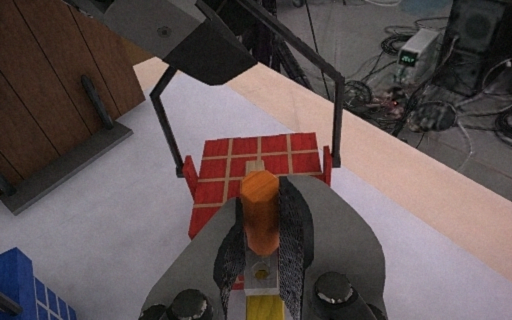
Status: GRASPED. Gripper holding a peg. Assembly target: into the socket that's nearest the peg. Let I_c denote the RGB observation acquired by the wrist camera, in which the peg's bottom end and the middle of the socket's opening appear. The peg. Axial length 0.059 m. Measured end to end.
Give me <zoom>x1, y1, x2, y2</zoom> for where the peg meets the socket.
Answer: <zoom>220, 200, 320, 300</zoom>
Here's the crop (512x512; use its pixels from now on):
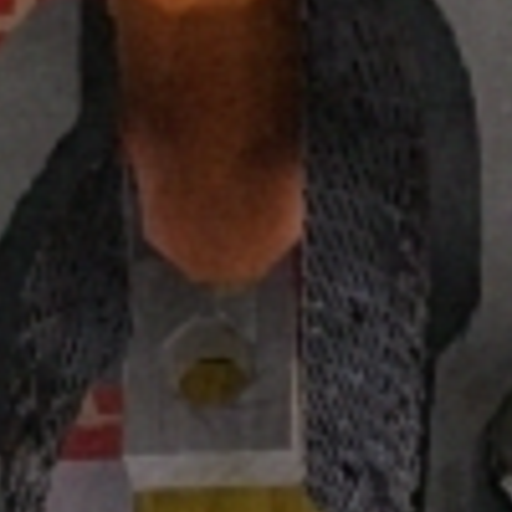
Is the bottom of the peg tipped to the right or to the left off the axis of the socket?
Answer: left
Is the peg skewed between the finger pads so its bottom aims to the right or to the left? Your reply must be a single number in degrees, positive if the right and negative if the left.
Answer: 0
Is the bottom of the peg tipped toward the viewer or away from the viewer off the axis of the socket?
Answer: away
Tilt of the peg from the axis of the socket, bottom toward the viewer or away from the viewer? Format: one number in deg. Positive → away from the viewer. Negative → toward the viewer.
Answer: +8
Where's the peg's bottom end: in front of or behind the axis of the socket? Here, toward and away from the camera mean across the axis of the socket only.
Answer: behind
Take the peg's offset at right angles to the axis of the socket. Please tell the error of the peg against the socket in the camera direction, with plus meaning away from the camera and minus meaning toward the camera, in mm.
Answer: +1.3 mm
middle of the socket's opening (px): (208, 363)
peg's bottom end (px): (229, 279)
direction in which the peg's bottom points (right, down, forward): [0.05, 0.61, 0.79]
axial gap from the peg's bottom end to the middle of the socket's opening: 11.8 mm
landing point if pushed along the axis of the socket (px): (241, 343)
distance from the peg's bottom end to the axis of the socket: 3.7 mm
